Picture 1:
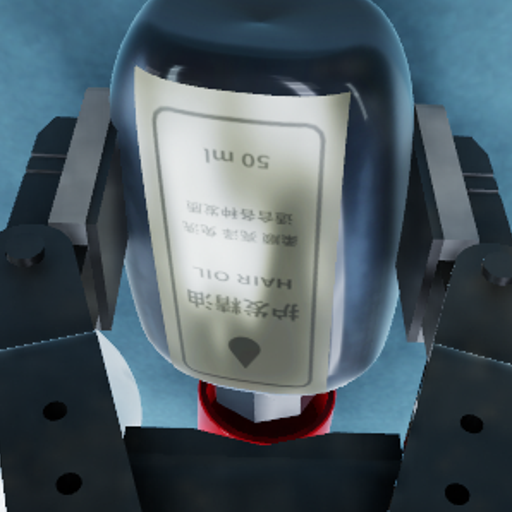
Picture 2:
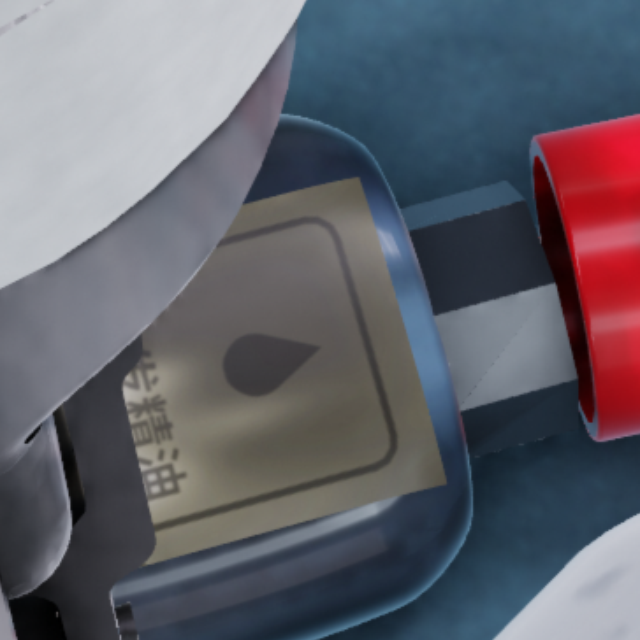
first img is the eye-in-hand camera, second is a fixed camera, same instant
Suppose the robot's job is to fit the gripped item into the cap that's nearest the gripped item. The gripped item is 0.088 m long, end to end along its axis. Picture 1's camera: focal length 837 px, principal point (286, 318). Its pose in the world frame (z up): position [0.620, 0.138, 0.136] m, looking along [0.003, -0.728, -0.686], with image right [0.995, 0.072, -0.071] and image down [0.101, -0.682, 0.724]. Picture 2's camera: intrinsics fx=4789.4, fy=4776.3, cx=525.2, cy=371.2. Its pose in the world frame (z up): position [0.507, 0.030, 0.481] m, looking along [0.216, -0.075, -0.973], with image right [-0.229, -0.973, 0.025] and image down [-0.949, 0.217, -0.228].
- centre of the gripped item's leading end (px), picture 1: (266, 375)
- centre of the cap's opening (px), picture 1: (267, 387)
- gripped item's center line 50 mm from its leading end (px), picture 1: (263, 209)
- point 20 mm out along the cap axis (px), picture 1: (274, 329)
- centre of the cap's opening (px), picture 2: (563, 289)
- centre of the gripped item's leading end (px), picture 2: (542, 303)
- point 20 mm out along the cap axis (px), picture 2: (368, 329)
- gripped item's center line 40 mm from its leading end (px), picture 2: (157, 408)
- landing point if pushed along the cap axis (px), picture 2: (564, 299)
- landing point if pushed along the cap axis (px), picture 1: (265, 381)
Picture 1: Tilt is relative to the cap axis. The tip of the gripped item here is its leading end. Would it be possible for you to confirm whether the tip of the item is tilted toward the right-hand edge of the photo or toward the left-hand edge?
It is tilted toward the right-hand edge.
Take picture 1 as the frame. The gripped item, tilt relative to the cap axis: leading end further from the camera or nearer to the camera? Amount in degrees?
further, 2 degrees
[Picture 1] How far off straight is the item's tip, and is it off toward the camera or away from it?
2°, away from the camera
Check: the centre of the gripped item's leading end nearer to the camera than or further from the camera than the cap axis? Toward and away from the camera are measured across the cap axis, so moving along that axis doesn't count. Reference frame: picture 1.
further
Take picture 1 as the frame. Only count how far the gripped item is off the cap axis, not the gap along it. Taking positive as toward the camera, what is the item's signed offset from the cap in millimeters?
-1.8 mm
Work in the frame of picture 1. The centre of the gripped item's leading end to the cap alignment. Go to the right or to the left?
right
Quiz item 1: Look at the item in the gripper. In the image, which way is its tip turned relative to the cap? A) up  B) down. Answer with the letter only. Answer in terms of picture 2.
A
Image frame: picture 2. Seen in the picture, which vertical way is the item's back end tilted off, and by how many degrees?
Down, 4°
